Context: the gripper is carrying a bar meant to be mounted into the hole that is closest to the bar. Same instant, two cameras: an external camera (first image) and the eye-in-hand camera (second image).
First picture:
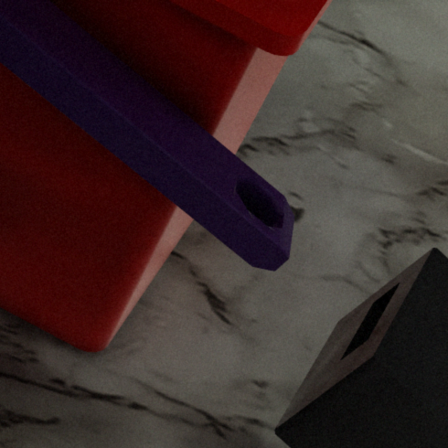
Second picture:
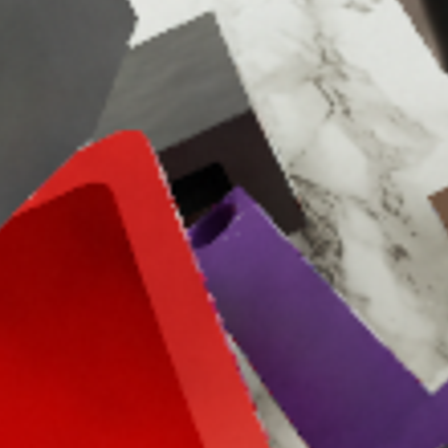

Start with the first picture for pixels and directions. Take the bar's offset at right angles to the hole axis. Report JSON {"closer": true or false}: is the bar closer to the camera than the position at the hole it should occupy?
{"closer": true}
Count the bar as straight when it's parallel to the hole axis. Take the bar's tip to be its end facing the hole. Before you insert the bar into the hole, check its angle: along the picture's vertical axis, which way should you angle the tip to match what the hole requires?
Down
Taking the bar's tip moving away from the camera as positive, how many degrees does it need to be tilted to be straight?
-9°
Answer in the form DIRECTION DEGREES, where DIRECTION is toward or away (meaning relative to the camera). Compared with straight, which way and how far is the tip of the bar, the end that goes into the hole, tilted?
away 9
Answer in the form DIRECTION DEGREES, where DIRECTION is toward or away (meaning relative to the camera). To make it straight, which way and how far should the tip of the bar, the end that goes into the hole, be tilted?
toward 9
